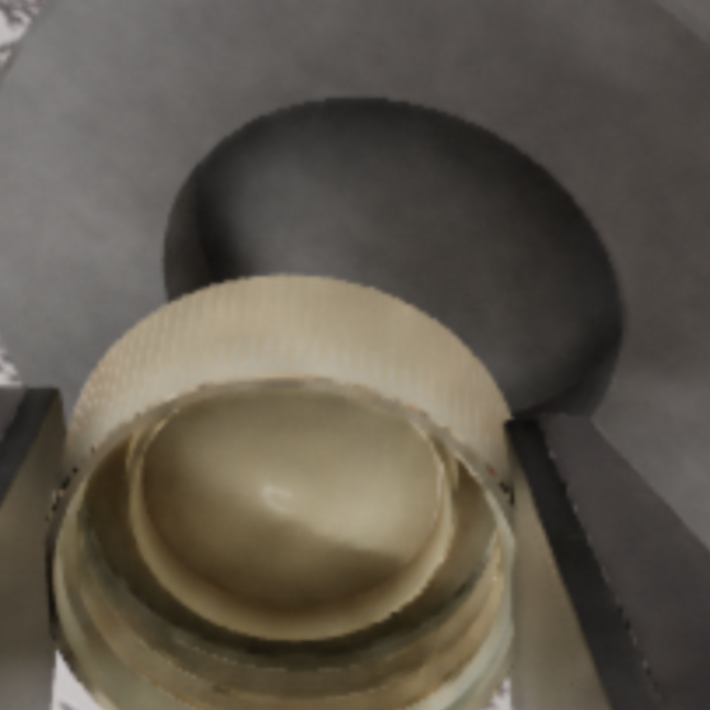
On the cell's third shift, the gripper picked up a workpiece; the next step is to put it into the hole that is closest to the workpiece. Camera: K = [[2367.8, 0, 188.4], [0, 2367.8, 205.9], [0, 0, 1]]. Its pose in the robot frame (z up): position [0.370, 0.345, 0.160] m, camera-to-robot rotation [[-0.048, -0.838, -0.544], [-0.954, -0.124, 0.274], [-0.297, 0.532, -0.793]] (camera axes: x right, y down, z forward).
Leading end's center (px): (292, 471)
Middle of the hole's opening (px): (386, 302)
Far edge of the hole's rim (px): (318, 464)
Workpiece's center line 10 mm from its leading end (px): (287, 558)
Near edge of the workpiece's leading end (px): (361, 280)
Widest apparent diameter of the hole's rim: 472 px
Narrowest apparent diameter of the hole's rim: 372 px
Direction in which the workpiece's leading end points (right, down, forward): [0.07, -0.45, 0.89]
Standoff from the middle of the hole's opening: 14 mm
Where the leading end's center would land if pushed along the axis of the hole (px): (342, 351)
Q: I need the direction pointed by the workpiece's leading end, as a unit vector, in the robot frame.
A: [-0.11, 0.23, -0.97]
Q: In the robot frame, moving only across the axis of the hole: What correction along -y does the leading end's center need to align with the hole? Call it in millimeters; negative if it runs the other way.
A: 3
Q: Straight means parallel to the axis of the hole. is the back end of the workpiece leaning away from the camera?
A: no
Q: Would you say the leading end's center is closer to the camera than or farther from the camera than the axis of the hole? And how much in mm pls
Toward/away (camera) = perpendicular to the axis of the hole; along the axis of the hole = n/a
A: Farther, 6 mm
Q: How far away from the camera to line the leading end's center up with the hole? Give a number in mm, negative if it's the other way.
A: -6
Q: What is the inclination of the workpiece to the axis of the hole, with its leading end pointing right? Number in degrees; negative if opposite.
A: -11
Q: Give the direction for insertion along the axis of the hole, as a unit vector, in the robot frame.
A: [0.00, 0.00, -1.00]
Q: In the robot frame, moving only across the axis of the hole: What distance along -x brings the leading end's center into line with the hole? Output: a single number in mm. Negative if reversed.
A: -5
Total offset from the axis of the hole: 6 mm
